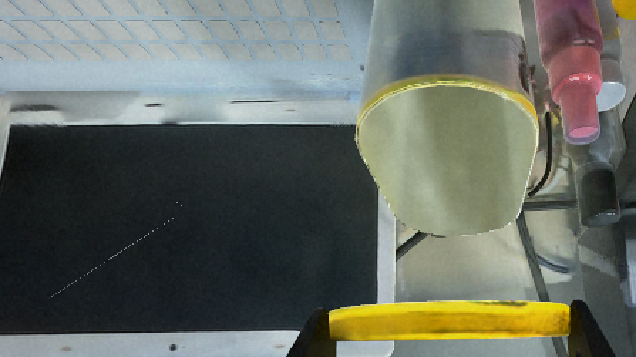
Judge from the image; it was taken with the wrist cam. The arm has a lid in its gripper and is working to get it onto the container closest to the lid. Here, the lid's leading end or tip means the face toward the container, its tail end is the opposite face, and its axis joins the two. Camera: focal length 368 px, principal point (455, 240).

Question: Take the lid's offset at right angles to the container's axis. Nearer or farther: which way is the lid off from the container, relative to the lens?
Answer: Nearer

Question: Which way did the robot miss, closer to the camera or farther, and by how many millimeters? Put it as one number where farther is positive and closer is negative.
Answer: -4.6 mm

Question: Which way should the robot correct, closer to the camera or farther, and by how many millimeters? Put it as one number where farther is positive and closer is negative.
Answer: +4.6 mm

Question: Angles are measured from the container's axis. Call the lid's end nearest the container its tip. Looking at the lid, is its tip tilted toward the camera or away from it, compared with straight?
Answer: toward

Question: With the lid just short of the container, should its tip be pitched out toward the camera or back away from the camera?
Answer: Back away from the camera
